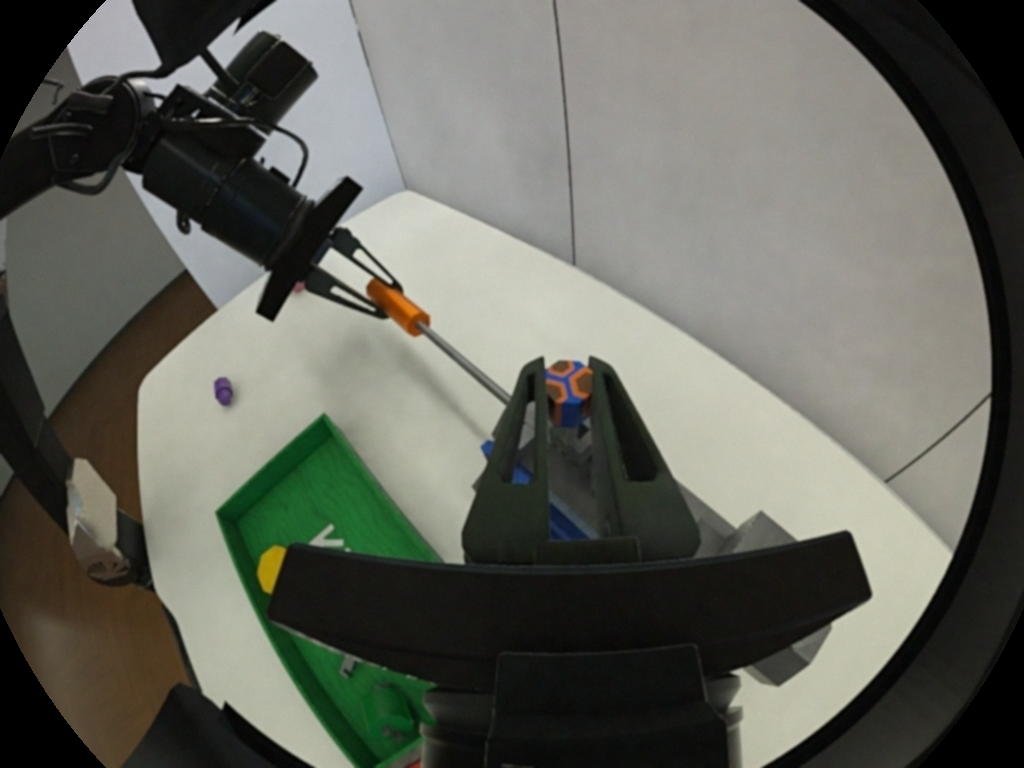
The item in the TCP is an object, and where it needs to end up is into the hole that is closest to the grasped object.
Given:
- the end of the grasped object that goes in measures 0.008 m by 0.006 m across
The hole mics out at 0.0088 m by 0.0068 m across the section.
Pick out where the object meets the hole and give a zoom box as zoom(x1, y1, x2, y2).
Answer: zoom(510, 390, 630, 510)
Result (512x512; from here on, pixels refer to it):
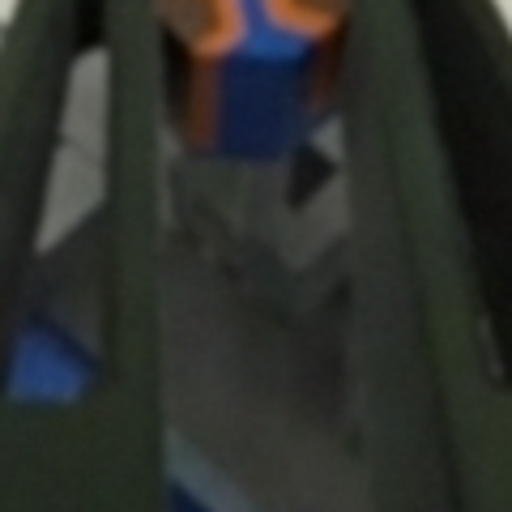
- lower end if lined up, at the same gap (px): (287, 149)
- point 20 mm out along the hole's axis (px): (290, 51)
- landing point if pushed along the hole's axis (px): (232, 230)
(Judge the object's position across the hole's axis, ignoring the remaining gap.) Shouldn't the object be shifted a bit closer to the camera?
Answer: No
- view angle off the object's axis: 25.8°
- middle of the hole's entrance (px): (287, 163)
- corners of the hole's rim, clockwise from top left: (230, 158), (278, 114), (344, 168), (296, 213)
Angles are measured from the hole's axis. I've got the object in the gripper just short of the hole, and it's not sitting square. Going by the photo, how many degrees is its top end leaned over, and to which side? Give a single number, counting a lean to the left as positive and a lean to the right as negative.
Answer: -2.5°
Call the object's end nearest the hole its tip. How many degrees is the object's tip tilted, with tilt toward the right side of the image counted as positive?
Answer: -2.5°
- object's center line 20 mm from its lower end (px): (239, 111)
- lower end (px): (231, 217)
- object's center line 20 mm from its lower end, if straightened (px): (228, 108)
